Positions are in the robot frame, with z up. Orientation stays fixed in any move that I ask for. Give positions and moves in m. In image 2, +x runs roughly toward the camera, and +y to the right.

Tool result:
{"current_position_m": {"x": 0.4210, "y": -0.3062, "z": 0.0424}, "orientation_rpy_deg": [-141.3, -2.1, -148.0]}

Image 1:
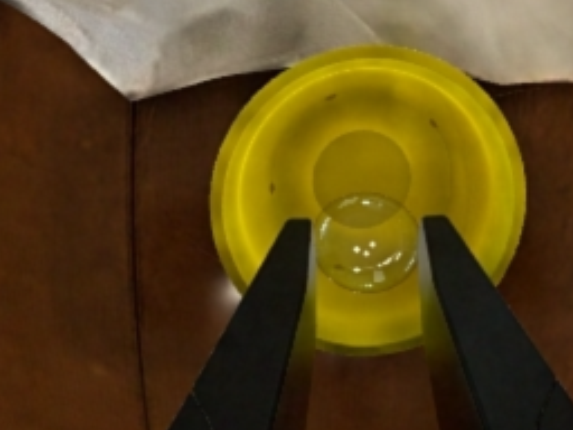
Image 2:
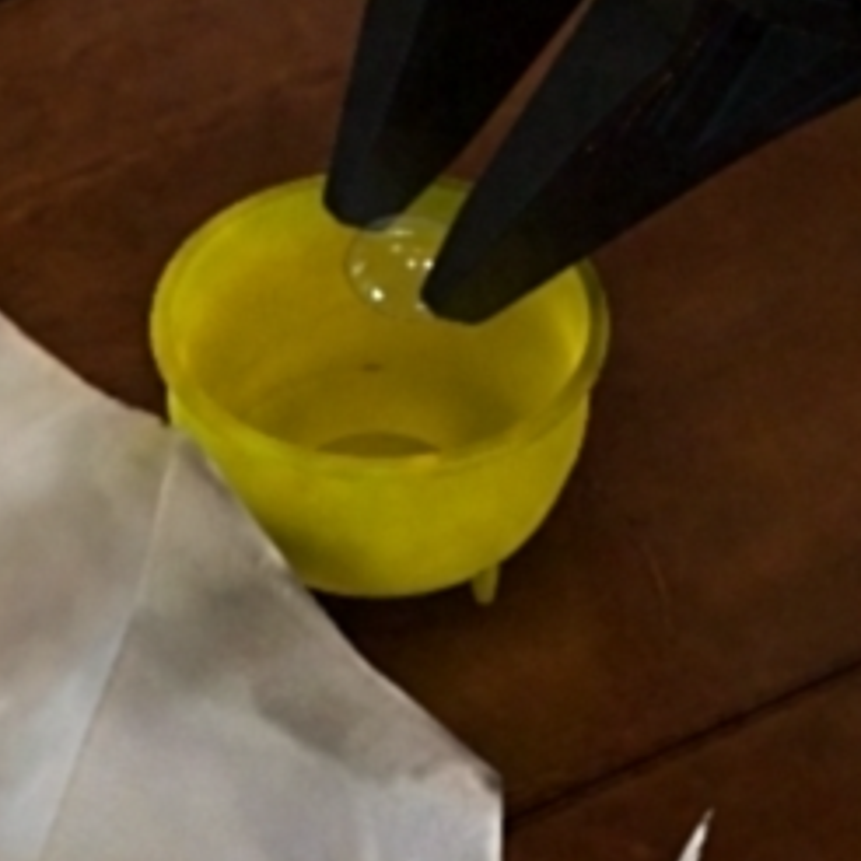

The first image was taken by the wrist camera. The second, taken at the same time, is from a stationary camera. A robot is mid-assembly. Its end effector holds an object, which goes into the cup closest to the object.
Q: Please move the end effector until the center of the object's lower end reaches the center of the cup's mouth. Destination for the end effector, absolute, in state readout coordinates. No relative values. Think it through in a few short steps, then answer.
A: Now at {"x": 0.4210, "y": -0.3062, "z": 0.0424}
Move by {"x": 0.0010, "y": -0.0043, "z": -0.0037}
x: 0.4210 + 0.0010 = 0.4220
y: -0.3062 - 0.0043 = -0.3105
z: 0.0424 - 0.0037 = 0.0387
Final answer: {"x": 0.4220, "y": -0.3105, "z": 0.0387}

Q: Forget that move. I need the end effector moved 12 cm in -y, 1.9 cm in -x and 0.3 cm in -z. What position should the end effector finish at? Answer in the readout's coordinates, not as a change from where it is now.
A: {"x": 0.4020, "y": -0.4262, "z": 0.0394}

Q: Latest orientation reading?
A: [-141.3, -2.1, -148.0]
